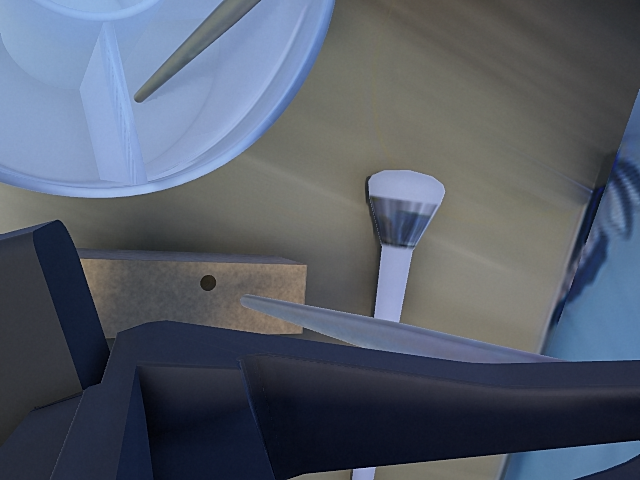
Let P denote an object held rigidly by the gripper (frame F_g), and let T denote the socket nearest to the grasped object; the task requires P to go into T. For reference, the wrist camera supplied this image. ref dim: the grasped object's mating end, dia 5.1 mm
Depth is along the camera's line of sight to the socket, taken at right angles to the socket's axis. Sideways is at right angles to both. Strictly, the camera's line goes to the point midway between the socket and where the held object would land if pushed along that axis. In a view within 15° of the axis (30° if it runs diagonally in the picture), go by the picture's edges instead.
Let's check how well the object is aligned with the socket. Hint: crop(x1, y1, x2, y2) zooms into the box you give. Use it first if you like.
crop(190, 230, 310, 350)
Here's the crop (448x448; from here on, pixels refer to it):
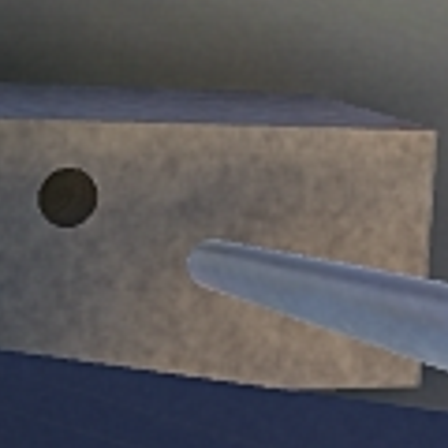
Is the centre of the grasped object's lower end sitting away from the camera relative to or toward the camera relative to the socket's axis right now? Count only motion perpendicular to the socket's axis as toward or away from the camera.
away
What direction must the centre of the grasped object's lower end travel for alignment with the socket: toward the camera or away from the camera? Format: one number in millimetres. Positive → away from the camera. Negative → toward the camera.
-3.0
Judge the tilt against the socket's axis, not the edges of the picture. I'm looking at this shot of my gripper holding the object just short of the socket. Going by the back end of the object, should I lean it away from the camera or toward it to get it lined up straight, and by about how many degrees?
Toward the camera, 6°
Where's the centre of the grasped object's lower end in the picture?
(202, 261)
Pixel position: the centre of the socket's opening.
(68, 197)
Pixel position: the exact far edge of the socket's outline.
(93, 211)
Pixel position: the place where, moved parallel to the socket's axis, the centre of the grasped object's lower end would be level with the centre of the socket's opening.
(98, 205)
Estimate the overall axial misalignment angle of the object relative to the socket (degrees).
8
